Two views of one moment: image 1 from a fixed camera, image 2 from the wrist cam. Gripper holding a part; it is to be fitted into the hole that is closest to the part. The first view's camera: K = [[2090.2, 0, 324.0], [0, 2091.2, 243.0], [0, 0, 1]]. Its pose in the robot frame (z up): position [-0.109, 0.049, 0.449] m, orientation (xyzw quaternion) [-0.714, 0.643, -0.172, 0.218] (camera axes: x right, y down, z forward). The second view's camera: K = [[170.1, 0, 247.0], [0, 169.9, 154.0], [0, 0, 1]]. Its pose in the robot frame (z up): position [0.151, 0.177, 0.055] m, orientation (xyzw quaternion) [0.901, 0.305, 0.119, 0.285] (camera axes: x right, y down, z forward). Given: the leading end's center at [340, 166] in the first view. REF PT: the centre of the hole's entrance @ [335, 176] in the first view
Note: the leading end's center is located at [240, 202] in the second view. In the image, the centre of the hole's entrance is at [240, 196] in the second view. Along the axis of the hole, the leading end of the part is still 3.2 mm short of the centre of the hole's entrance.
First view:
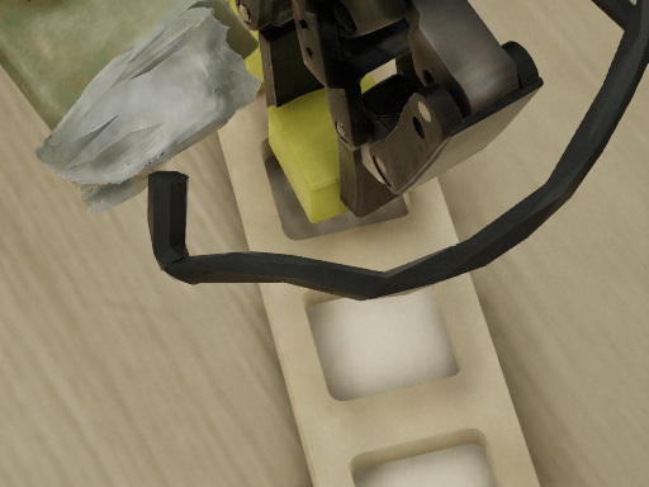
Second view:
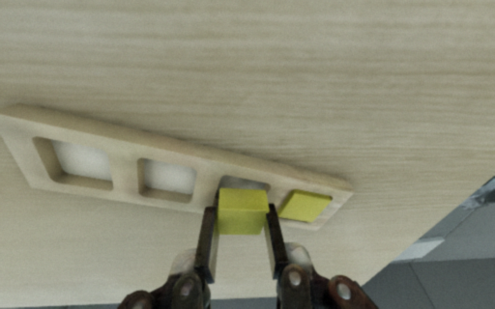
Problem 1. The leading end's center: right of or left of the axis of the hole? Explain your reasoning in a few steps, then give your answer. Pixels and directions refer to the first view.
Leading end at [340, 166], hole at [335, 176]
Gap along the axis ≈ 3.2 mm
Pushed straight in, it lands at [341, 173]
Its miss has a component of 5.9 px right
Scale that way ≈ 3.63 px/mm
Offset = 5.9 / 3.63 = 1.6 mm
Answer: right
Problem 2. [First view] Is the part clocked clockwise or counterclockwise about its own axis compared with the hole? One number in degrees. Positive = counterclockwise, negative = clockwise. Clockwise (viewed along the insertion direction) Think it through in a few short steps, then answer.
Across its leading end, its midline runs from [289, 184] to [391, 148]
Matched to the hole, that would run from [286, 177] to [394, 155]
So it's rolled about 10° counterclockwise
Answer: 10
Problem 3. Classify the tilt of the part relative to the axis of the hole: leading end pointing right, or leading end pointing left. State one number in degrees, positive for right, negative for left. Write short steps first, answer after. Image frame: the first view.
Leading end at [340, 166]
10 mm back along its center line: [340, 144]
If it were straight, that would be at [339, 145]
The difference has a component of 1.4 px right
At about 3.7 px/mm, that's 1.4 / 3.7 = 0.4 mm
Its rear end leans asin(0.4 / 10) = 2° that way, so its leading end points left
Answer: -2
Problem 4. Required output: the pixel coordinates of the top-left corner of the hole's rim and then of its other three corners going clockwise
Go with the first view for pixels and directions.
[257, 139], [382, 111], [415, 214], [286, 243]
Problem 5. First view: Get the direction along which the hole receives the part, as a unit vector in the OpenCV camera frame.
[0.04, 0.53, 0.85]
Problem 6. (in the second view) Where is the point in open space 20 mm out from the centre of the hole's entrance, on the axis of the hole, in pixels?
[240, 221]
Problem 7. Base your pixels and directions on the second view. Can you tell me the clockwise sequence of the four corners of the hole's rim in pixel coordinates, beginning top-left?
[221, 174], [272, 184], [255, 214], [211, 207]
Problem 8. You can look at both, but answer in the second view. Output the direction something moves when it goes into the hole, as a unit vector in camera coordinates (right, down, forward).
[-0.04, -0.59, 0.81]
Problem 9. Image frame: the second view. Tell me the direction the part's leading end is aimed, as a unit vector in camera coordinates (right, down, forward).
[-0.06, -0.63, 0.78]
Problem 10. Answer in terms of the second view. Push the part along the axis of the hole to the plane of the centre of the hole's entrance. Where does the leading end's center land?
[240, 198]
